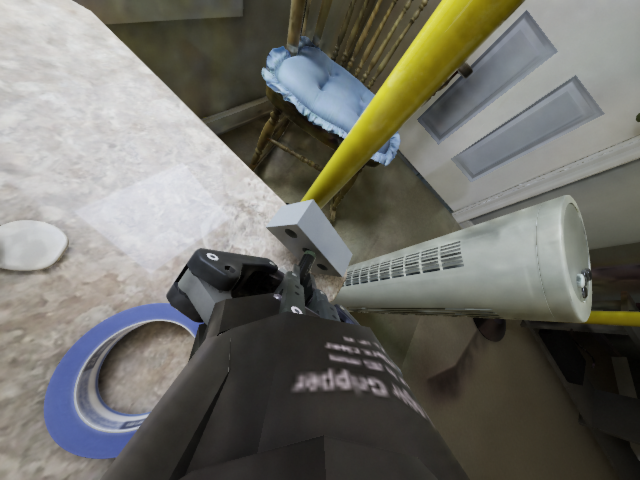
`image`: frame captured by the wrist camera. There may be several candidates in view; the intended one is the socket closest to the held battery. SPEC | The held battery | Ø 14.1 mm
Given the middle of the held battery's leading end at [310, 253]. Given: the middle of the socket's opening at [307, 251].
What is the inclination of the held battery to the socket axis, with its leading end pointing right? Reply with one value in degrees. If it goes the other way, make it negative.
-2

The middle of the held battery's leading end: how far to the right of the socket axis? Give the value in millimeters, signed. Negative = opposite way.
4.1

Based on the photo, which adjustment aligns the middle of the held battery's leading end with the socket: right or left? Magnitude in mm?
4.1 mm left

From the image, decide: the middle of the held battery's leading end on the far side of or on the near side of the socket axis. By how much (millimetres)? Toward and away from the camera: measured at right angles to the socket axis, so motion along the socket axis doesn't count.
Unclear from this view: probably between 12.0 mm to the near side and 0.0 mm. I'd look again from closer, or from another side.

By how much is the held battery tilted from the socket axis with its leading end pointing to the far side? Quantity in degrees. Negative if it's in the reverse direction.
15
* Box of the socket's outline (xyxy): [302, 247, 313, 255]
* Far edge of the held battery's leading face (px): [309, 257]
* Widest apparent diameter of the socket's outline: 13 px
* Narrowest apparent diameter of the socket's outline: 5 px
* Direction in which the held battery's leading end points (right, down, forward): [0.32, -0.65, 0.69]
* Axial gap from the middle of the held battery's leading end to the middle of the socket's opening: 3.6 mm
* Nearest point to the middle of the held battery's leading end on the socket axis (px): [306, 254]
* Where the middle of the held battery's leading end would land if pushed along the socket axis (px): [312, 251]
